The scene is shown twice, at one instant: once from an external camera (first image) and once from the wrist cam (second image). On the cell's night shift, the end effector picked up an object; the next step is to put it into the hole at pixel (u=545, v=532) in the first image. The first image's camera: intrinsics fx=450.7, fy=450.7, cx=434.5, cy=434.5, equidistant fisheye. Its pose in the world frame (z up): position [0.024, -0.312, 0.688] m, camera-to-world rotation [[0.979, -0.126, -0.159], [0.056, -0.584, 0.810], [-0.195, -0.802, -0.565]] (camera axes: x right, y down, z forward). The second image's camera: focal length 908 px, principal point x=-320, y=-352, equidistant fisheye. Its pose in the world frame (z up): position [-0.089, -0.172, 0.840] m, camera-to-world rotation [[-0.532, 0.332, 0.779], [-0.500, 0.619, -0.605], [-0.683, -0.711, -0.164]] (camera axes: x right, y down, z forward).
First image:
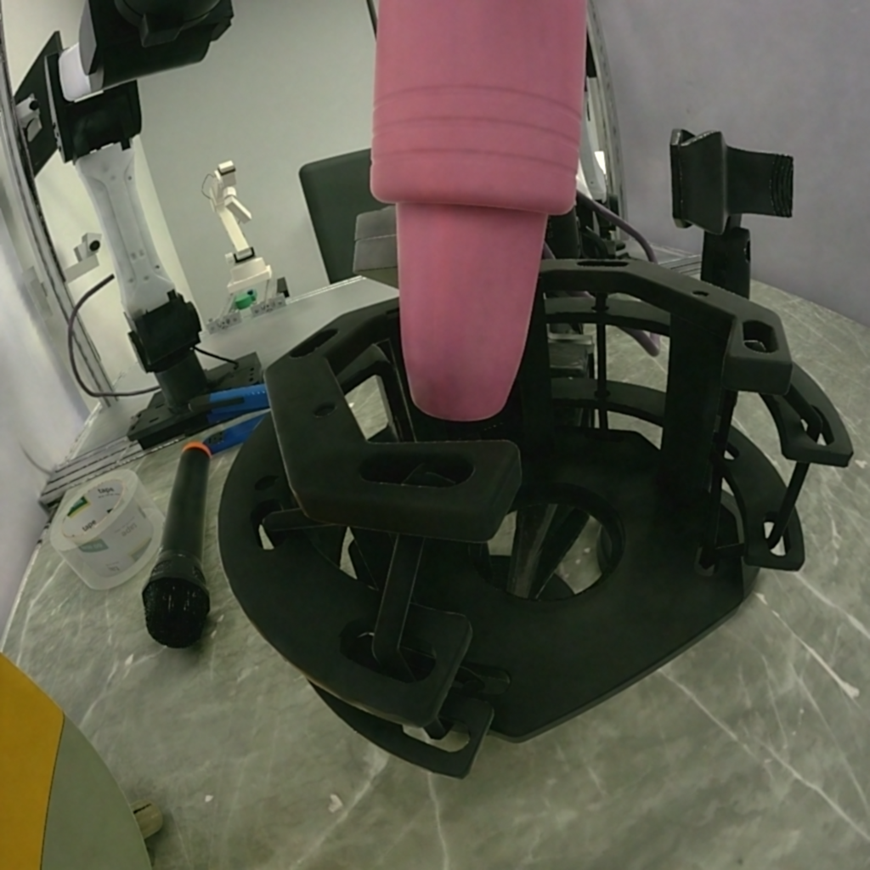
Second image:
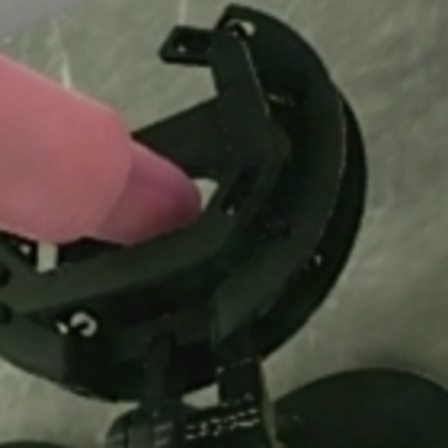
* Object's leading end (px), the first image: x=458, y=403
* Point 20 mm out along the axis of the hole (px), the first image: x=541, y=456
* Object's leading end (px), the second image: x=176, y=213
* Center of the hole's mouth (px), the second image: x=179, y=221
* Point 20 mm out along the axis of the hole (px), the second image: x=150, y=194
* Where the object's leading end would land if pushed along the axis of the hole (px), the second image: x=215, y=250
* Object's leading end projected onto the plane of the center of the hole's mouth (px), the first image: x=479, y=512
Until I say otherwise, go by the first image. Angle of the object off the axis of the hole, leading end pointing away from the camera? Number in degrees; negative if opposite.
-8
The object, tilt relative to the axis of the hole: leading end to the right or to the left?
Left
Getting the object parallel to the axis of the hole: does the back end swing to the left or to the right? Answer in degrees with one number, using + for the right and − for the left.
-14
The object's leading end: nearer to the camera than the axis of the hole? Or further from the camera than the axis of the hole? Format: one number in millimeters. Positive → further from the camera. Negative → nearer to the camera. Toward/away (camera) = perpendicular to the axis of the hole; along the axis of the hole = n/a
8
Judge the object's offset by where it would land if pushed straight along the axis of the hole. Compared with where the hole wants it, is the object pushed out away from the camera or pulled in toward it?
Pushed out
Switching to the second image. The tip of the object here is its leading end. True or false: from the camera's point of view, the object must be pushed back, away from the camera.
True
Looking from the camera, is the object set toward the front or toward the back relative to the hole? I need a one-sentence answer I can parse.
It is set toward the front.
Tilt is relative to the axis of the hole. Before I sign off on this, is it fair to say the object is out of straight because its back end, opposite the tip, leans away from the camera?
Yes
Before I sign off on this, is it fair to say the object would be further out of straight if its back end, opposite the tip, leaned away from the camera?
Yes
